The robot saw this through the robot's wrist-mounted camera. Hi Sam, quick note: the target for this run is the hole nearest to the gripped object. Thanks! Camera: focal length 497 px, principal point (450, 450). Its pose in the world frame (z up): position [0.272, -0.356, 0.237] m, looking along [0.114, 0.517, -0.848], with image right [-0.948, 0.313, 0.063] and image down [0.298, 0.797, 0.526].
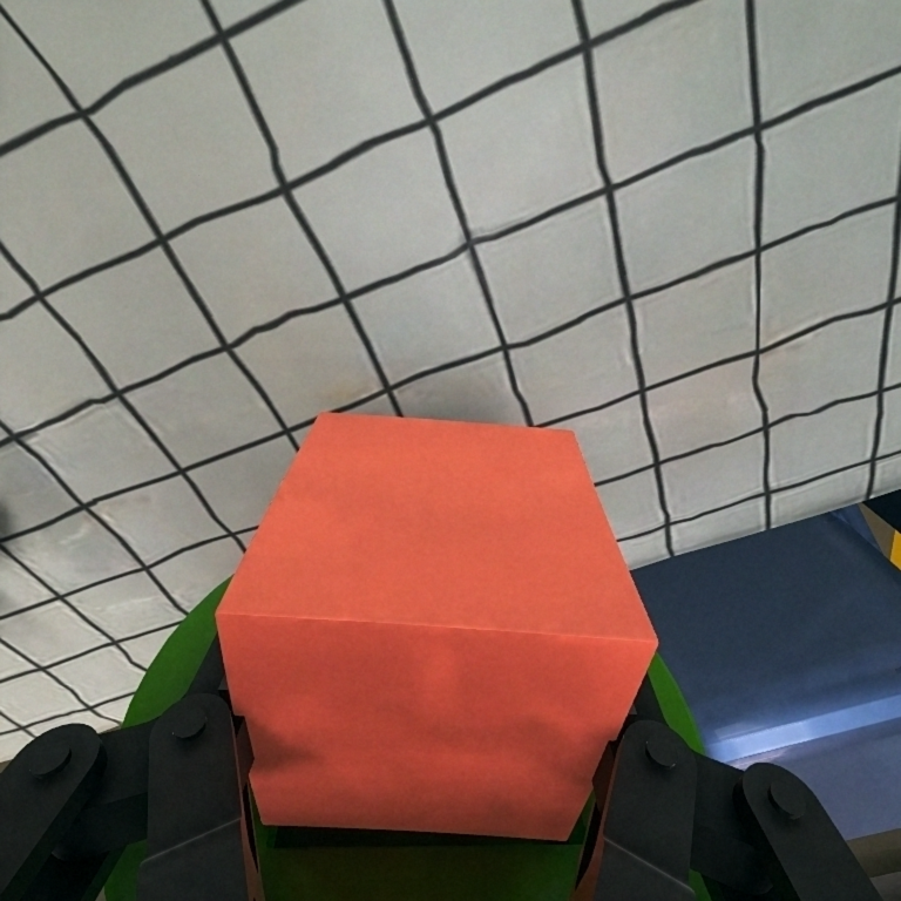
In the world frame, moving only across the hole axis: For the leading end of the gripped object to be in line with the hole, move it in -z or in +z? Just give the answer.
-z
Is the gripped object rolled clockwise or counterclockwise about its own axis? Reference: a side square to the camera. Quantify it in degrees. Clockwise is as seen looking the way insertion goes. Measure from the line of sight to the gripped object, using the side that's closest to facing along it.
counterclockwise, 1°
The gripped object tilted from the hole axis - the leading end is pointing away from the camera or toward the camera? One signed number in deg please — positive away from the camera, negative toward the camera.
0
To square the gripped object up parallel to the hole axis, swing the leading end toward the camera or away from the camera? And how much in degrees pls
0°
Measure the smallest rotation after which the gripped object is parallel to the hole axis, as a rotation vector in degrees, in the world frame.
[-1, 0, -3]
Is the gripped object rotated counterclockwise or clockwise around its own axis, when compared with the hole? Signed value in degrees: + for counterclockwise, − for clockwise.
-4
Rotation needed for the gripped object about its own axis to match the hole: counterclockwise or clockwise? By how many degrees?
counterclockwise, 4°
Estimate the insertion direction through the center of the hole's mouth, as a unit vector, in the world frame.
[0.44, 0.90, 0.00]
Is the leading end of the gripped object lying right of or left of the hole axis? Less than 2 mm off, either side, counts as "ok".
ok
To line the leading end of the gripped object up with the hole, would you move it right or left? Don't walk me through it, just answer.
right
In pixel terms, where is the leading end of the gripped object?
(425, 689)
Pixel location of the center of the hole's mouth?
(429, 691)
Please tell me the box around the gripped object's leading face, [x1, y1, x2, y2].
[261, 589, 568, 843]
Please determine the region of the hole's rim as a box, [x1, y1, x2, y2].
[265, 587, 588, 848]
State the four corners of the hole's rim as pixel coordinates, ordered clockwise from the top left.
(321, 587), (528, 597), (588, 844), (265, 848)
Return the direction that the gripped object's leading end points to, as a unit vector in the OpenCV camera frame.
[-0.07, 0.86, 0.51]
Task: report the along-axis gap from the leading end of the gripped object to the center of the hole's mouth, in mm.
2.1 mm
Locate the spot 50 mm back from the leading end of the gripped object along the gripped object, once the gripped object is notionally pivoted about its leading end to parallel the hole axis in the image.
(448, 560)
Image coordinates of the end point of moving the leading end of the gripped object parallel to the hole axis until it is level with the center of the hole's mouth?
(424, 694)
